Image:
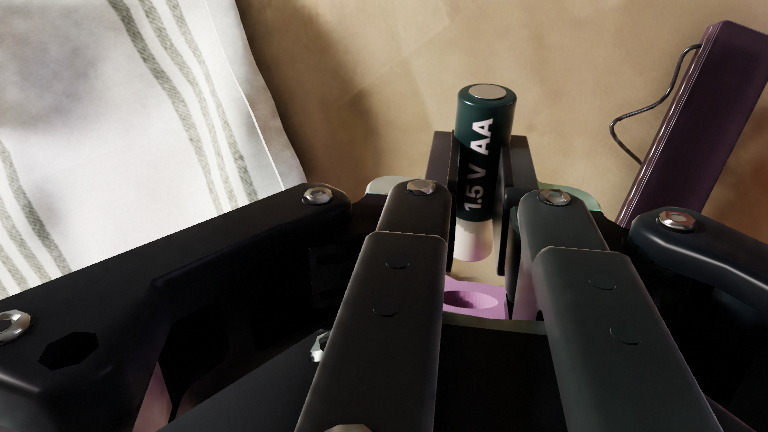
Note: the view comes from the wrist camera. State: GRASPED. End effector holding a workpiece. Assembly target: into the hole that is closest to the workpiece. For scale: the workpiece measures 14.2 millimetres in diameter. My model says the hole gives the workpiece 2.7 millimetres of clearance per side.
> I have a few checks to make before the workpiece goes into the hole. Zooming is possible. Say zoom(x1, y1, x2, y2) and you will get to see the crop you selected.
zoom(300, 130, 580, 410)
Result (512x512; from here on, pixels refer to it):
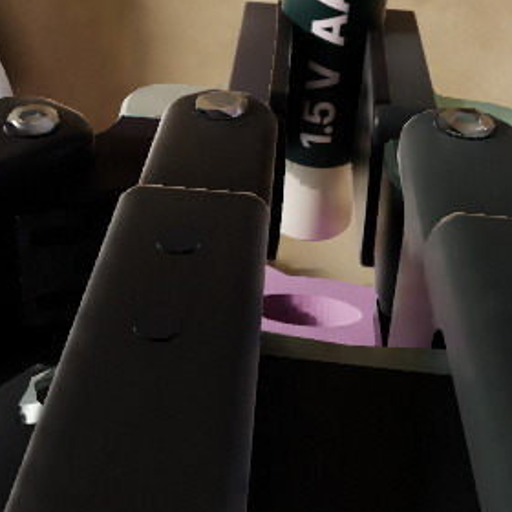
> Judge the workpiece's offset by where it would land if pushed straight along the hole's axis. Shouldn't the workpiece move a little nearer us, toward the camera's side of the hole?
No
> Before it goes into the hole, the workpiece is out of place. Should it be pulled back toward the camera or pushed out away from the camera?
Pushed out
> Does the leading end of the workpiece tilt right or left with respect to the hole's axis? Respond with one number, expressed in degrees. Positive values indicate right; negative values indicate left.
-3
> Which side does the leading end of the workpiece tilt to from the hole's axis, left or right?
Left
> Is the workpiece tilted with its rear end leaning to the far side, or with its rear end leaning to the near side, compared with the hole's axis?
Near side
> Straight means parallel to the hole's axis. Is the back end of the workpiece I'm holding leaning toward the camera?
Yes.
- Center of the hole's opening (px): [303, 309]
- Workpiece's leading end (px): [306, 220]
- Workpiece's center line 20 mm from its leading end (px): [319, 120]
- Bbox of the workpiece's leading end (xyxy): [265, 195, 347, 248]
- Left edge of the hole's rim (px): [247, 303]
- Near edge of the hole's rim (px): [302, 325]
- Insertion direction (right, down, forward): [-0.04, 0.99, 0.12]
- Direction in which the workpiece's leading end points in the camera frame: [0.01, 0.80, 0.59]
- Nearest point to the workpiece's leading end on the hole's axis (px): [309, 215]
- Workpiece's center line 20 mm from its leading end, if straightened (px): [314, 100]
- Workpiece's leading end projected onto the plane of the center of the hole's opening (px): [300, 317]
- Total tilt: 30°
